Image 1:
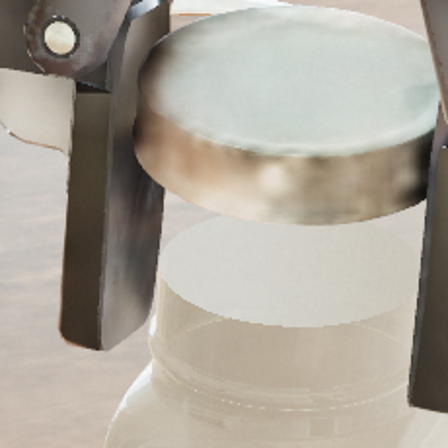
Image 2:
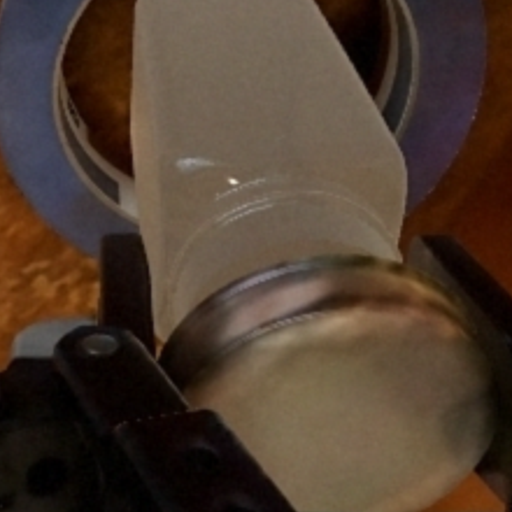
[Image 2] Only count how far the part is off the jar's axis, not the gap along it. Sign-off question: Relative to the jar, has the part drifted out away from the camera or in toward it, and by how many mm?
In toward the camera, 5.4 mm
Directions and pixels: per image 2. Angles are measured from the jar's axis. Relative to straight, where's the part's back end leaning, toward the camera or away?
It's leaning away from the camera.
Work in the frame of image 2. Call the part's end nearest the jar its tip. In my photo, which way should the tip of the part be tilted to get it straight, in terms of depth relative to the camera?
Away from the camera
